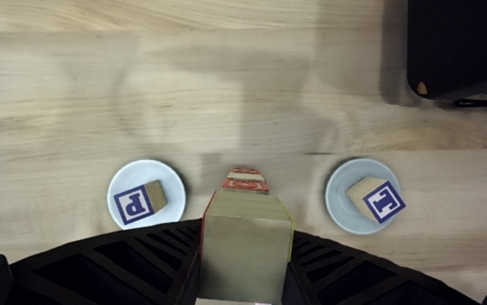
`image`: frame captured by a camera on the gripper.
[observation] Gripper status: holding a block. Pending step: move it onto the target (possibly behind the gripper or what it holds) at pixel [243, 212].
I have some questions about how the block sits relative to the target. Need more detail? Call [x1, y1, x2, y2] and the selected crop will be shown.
[190, 150, 320, 280]
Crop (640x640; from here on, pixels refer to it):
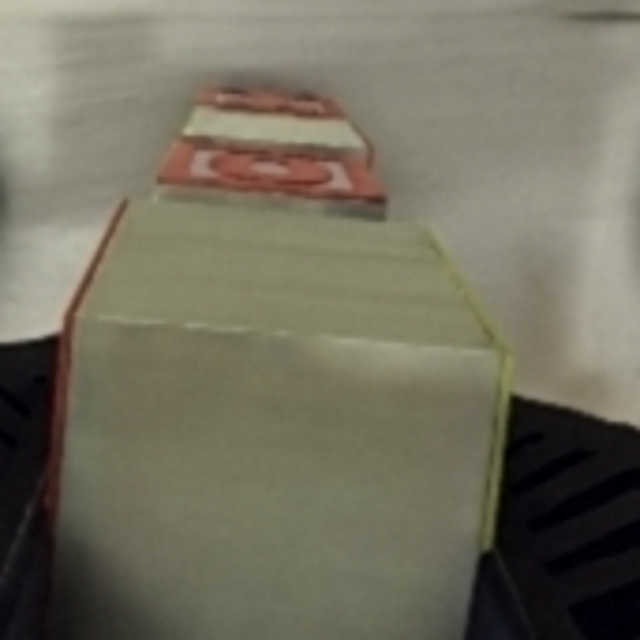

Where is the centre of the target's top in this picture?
(261, 308)

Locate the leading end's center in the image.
(261, 354)

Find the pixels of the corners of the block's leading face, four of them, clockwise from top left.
(123, 196), (427, 225), (395, 508), (97, 482)

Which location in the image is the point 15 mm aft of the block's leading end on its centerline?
(264, 435)

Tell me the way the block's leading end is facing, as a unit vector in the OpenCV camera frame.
[-0.02, -0.06, 1.00]

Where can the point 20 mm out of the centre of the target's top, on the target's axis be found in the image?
(264, 376)

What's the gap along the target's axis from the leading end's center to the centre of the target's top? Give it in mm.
22.2 mm

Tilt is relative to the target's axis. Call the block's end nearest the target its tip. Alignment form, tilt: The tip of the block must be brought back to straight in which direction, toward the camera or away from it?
The tip must be brought back 3° away from the camera.

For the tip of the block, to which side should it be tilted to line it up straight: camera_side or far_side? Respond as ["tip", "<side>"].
["tip", "far_side"]

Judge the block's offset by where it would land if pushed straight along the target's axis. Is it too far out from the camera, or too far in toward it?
Too far in toward the camera, 3.2 mm.

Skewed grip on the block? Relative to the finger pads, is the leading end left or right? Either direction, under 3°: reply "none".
none
